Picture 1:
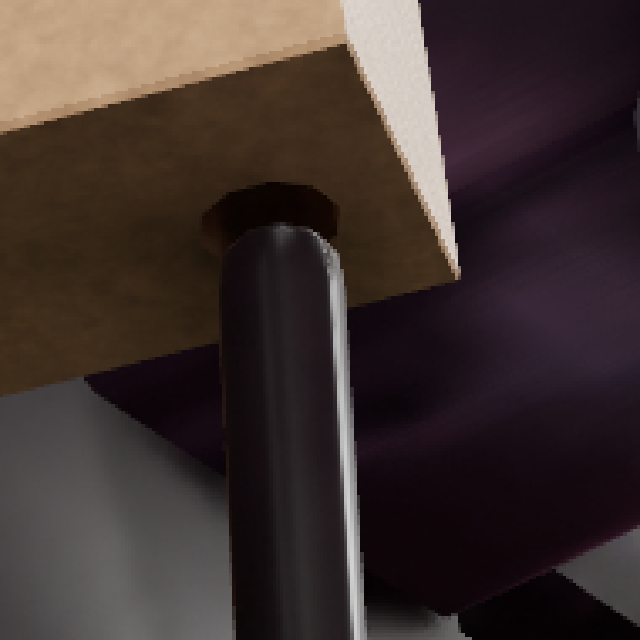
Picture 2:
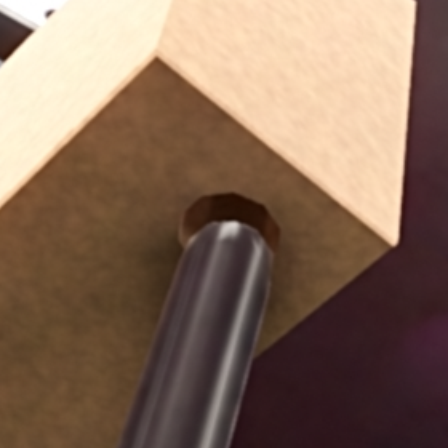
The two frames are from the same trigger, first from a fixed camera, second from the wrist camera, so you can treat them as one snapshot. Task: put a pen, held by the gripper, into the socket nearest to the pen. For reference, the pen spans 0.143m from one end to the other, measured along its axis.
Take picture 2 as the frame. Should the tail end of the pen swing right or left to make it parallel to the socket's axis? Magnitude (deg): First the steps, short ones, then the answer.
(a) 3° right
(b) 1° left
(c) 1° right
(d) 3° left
Leading end at [232, 249]
20 mm back along its center line: [189, 393]
If it were straight, that would be at [203, 389]
The difference has a component of 13.0 px left
At about 11.72 px/mm, that's 13.0 / 11.72 = 1.1 mm
Its tail end leans asin(1.1 / 20) = 3° that way, so its leading end points right
Answer: a

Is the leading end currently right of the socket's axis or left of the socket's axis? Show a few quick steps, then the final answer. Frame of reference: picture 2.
Leading end at [232, 249], socket at [229, 234]
Gap along the axis ≈ 2.1 mm
Pushed straight in, it lands at [235, 236]
Its miss has a component of 6.3 px right
Scale that way ≈ 10.43 px/mm
Offset = 6.3 / 10.43 = 0.6 mm
Answer: Right
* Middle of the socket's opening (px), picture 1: [269, 225]
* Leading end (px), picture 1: [278, 253]
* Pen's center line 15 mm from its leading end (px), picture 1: [288, 431]
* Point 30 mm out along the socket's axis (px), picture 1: [319, 586]
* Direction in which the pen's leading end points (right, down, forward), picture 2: [0.17, -0.56, 0.81]
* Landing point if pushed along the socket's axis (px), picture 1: [275, 228]

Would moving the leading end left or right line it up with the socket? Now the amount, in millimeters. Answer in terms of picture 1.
0.4 mm left
